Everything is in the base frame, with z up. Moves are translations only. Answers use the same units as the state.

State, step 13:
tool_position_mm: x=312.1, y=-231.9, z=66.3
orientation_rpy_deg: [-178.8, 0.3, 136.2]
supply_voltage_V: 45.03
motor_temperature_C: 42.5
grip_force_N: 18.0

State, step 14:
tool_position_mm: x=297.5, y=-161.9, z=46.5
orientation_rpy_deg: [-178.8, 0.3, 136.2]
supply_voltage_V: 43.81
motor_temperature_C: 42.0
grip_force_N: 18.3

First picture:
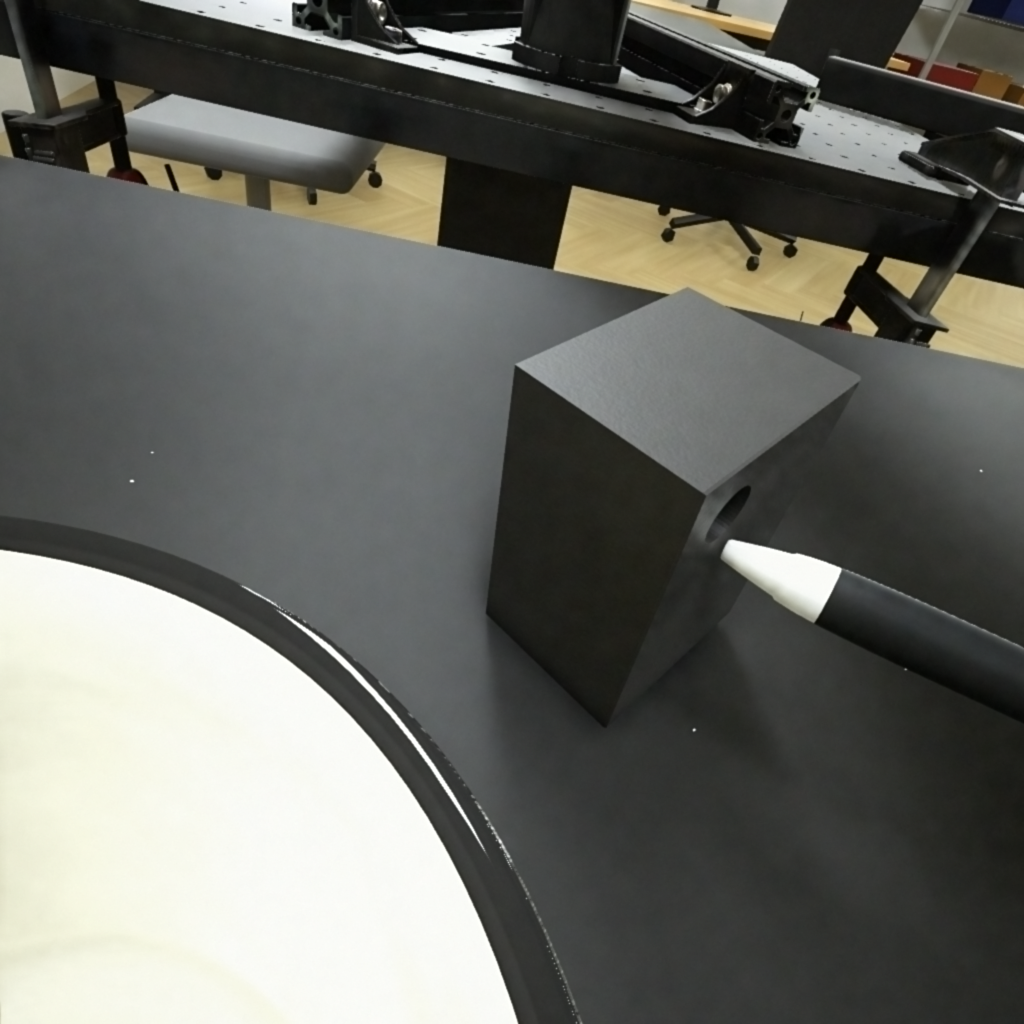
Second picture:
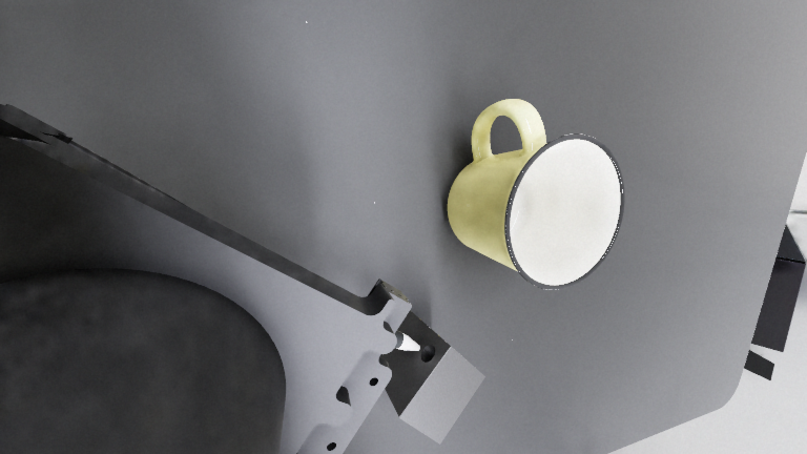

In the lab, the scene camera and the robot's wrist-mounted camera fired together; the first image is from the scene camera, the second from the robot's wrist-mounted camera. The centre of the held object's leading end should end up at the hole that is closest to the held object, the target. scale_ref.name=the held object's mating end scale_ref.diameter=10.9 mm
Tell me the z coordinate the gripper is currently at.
46.5
